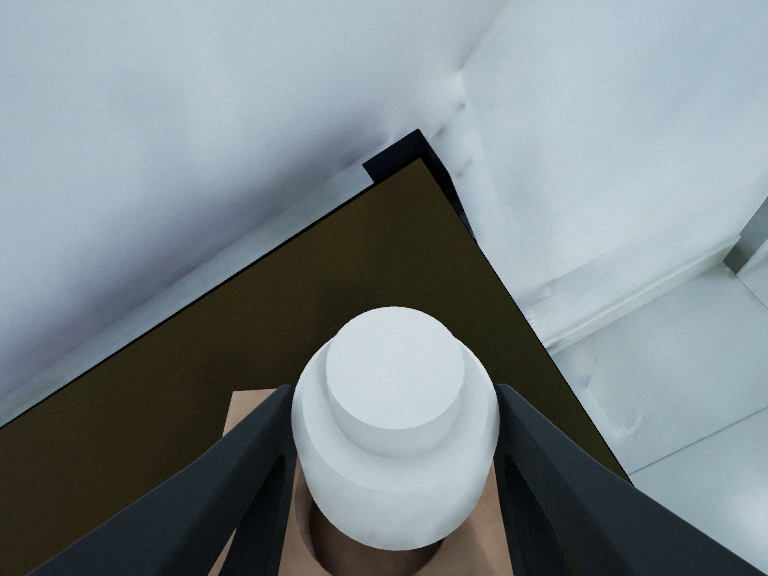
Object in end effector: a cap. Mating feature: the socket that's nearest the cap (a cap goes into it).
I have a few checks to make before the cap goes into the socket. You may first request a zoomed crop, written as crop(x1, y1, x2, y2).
crop(190, 226, 540, 576)
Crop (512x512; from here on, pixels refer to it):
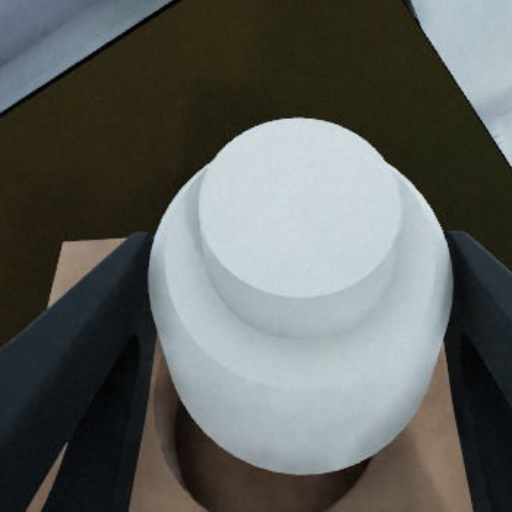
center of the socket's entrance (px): [268, 382]
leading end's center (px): [299, 313]
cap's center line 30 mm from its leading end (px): [297, 212]
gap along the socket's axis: 30.4 mm
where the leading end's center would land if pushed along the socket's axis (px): [309, 380]

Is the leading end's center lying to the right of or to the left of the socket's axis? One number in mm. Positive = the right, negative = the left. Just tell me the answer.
8.0

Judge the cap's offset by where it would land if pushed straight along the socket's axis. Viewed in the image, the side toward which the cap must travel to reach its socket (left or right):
Left

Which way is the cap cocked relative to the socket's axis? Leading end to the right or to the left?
left

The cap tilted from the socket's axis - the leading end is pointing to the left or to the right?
left
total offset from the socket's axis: 8.1 mm
